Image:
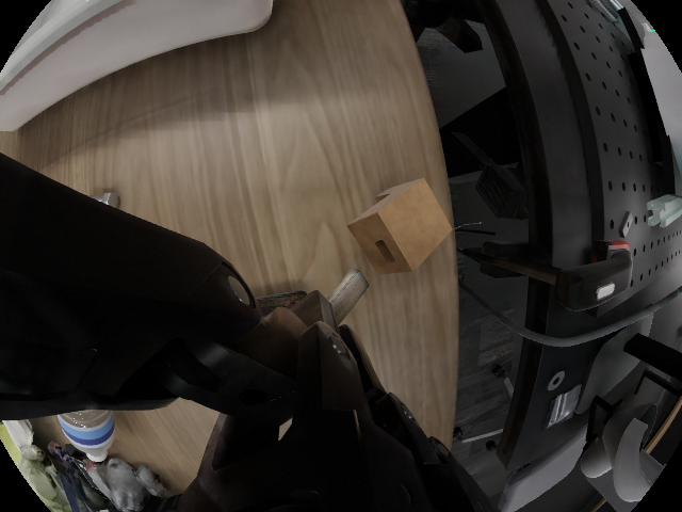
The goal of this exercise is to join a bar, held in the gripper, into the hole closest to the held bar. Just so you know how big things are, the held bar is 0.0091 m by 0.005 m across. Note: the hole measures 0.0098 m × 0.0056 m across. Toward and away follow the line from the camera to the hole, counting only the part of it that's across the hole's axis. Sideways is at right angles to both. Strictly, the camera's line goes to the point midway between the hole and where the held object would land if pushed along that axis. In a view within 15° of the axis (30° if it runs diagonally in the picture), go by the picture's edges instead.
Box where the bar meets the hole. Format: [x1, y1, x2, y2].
[320, 230, 430, 340]
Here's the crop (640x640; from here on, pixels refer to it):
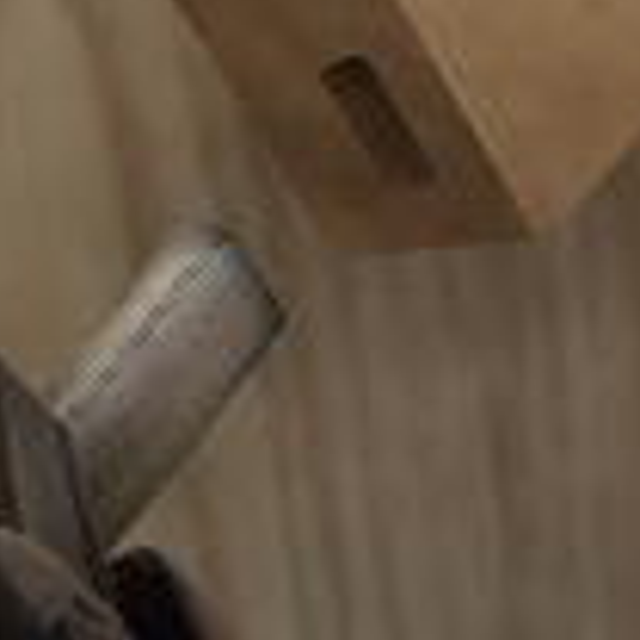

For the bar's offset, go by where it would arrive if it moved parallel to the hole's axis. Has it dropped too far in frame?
Yes

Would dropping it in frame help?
No

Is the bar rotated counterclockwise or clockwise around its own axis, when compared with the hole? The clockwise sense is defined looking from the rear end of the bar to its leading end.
Clockwise

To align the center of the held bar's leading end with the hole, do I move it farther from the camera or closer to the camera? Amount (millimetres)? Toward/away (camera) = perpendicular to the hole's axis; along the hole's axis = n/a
Closer, 10 mm

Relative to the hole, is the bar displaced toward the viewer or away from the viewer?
Away from the viewer

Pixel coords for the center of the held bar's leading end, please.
(236, 270)

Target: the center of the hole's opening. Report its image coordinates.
(377, 124)

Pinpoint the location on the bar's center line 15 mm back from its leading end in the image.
(102, 439)

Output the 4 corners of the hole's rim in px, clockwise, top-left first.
(314, 67), (364, 53), (441, 182), (389, 189)

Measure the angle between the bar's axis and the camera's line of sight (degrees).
64°

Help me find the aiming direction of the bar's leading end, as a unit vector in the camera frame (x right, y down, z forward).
[0.59, -0.67, 0.45]

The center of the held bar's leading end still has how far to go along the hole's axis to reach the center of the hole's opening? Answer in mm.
10 mm

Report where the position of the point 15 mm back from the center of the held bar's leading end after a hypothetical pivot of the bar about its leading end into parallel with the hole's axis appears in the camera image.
(74, 412)

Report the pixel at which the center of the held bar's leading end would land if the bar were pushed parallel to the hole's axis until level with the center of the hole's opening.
(331, 184)

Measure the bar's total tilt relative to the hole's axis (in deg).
9°
